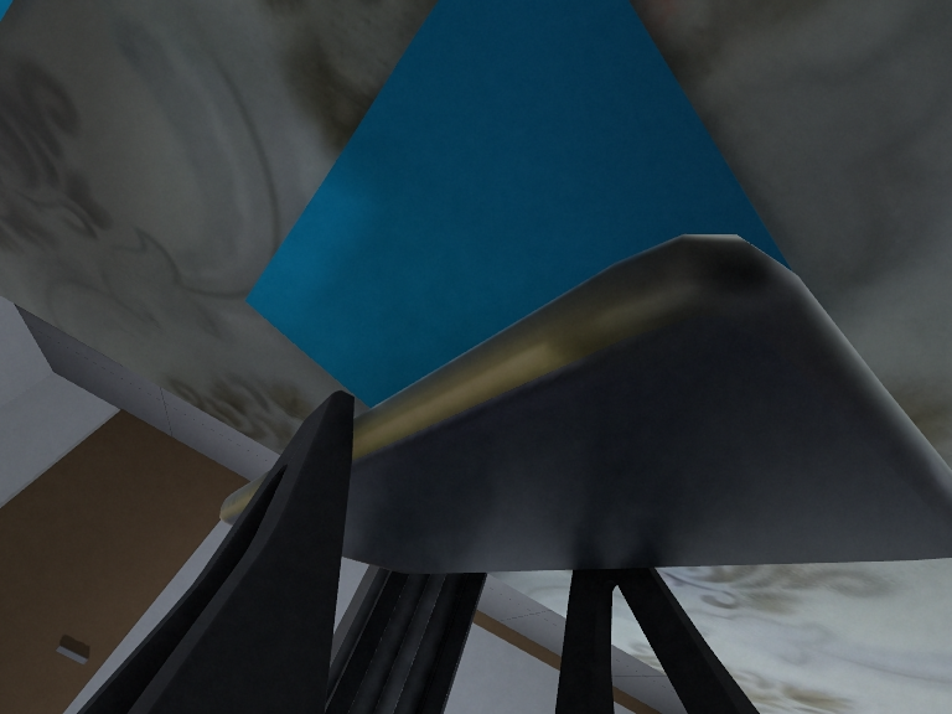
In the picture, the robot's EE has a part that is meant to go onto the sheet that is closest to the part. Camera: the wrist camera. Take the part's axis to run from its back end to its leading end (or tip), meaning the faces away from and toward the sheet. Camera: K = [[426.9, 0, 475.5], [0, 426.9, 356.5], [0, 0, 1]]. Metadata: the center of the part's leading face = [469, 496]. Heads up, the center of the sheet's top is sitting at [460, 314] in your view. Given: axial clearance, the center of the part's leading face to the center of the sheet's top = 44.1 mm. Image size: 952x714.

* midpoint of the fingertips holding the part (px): [492, 476]
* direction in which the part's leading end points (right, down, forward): [0.14, -0.80, 0.58]
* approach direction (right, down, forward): [0.33, -0.65, 0.68]
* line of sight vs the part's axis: 73°
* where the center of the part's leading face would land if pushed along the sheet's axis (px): [516, 378]

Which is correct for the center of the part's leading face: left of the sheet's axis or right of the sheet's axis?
right

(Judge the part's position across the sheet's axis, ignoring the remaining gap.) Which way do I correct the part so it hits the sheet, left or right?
left

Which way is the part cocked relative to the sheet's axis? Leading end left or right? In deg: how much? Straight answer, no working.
14° left

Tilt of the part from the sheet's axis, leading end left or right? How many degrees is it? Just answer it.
14° left

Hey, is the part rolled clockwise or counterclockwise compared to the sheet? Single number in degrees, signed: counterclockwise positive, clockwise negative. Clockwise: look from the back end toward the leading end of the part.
1

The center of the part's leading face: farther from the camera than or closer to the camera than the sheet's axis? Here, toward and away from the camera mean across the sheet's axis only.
farther

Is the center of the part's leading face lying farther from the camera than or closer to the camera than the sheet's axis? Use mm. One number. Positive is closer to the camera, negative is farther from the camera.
-14.7

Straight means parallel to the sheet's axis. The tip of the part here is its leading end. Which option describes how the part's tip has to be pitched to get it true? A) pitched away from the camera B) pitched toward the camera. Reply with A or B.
A
